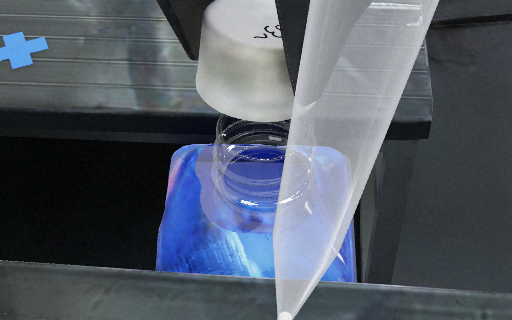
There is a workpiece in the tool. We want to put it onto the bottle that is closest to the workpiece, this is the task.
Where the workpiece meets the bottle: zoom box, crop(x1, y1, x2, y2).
crop(160, 0, 370, 210)
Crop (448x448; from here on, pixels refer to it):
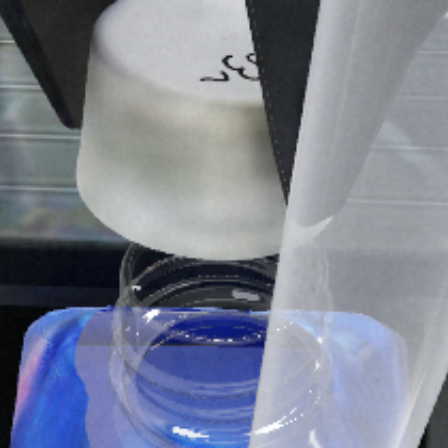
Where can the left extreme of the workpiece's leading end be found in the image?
(76, 175)
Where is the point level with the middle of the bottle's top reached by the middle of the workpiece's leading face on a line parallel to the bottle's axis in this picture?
(208, 262)
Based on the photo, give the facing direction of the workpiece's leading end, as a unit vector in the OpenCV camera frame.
[-0.10, 0.79, 0.61]
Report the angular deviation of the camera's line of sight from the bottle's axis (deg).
45°
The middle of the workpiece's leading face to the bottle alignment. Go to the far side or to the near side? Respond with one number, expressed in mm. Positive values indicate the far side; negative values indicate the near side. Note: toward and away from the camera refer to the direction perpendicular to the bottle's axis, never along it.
-1.4
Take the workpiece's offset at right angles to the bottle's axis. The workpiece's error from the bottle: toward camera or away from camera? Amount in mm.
Away from camera, 1.4 mm.
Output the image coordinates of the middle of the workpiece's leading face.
(207, 186)
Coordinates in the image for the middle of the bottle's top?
(224, 268)
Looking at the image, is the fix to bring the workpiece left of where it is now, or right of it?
The fix is to bring it right.
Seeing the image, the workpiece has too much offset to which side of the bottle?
The left
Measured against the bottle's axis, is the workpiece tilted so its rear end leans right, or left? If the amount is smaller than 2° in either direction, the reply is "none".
right
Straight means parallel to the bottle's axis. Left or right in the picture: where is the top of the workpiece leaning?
Right
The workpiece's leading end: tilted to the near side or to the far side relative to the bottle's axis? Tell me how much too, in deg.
near side, 10°
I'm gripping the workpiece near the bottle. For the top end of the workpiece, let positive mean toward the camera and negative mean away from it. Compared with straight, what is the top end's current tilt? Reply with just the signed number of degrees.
-10
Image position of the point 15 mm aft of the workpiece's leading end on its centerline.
(216, 101)
